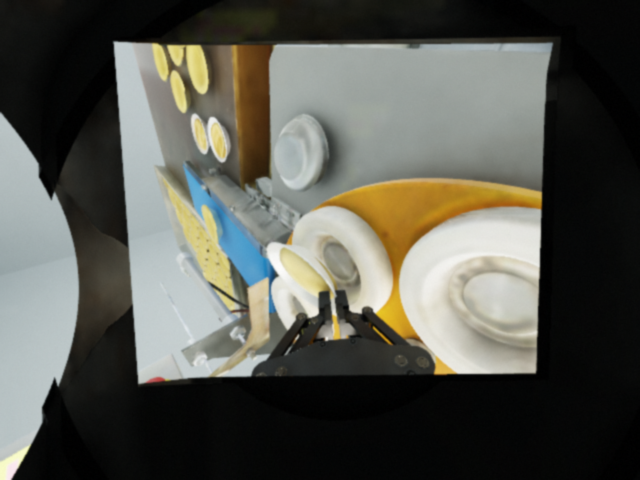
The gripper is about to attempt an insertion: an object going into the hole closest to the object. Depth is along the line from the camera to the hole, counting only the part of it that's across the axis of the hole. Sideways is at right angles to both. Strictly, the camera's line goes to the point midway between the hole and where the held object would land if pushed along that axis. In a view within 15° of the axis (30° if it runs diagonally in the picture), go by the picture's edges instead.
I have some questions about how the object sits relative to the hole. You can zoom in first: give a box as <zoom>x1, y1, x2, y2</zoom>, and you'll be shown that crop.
<zoom>240, 170, 410, 340</zoom>
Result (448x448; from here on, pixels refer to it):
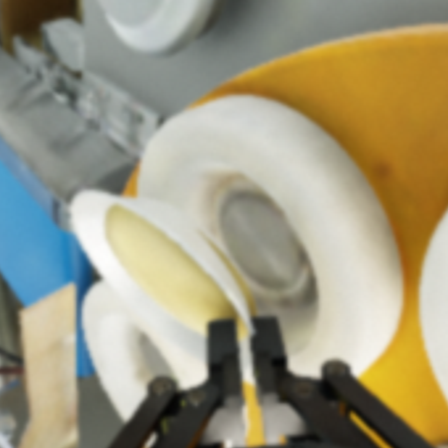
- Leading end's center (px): (188, 255)
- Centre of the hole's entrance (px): (233, 263)
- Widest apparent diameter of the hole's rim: 216 px
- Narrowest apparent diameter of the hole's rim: 123 px
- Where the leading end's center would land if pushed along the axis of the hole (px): (218, 238)
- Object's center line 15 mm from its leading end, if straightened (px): (151, 274)
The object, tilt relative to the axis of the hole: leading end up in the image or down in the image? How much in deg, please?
Up, 16.8°
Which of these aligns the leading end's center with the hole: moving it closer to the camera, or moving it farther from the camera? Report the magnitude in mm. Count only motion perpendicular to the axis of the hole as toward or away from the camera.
Closer, 1 mm
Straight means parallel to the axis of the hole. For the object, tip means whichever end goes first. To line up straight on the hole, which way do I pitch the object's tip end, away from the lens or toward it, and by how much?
Away from the lens, 8.2°
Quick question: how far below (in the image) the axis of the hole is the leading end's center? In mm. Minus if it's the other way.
-10
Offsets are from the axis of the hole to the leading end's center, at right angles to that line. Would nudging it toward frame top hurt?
Yes
